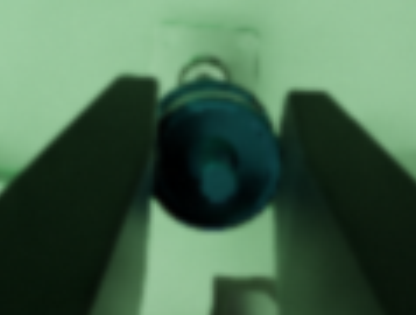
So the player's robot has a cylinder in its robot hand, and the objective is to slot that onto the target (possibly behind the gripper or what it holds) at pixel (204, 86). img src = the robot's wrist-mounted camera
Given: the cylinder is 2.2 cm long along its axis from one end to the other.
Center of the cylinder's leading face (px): [209, 140]
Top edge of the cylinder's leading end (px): [208, 76]
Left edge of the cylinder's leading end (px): [144, 140]
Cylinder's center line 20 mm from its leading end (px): [216, 176]
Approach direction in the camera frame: [-0.09, 0.02, 1.00]
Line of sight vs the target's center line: 5°
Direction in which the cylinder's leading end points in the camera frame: [-0.12, 0.01, 0.99]
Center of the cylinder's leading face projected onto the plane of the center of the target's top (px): [207, 106]
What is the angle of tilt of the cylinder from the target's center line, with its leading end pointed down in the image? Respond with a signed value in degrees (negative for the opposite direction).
-1
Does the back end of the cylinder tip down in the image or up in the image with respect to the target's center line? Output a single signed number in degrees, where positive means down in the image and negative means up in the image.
1
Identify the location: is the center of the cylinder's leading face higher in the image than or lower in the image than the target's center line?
Lower
